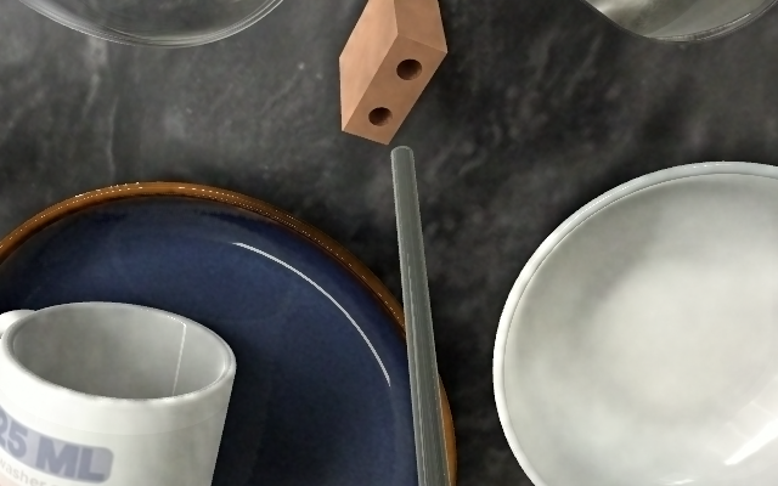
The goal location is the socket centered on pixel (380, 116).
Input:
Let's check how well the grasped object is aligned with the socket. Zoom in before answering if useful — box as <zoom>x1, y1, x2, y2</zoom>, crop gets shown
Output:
<zoom>320, 70, 480, 230</zoom>
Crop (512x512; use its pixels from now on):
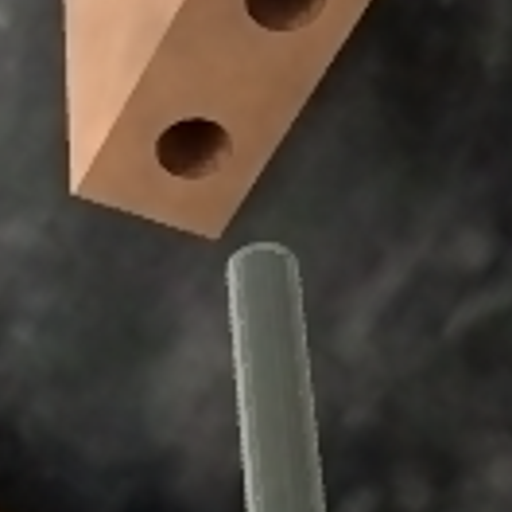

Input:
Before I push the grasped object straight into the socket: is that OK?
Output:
Not yet. Shift the grasped object 5.2 mm left and 7.7 mm toward the camera. Then guide it straight in.

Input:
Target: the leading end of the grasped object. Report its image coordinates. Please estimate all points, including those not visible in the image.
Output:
(262, 268)

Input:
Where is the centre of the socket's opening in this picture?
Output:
(194, 149)

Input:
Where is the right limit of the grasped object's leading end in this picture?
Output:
(297, 265)

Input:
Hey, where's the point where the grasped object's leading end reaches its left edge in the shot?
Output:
(227, 271)

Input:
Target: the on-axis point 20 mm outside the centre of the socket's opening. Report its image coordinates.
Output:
(207, 301)

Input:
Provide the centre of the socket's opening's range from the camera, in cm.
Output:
21.5 cm

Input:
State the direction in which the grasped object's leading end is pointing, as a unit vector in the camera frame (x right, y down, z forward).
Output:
[-0.06, -0.78, 0.63]

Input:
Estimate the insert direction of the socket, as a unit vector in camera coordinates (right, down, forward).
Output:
[-0.07, -0.77, 0.63]

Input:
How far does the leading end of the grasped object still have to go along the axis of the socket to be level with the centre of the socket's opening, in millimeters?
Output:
8.6 mm

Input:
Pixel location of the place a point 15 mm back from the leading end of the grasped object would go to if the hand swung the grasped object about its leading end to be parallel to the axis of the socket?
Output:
(275, 386)

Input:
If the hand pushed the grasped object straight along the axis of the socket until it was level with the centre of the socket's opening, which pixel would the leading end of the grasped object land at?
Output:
(255, 205)

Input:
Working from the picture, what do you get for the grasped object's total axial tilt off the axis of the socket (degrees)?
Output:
1
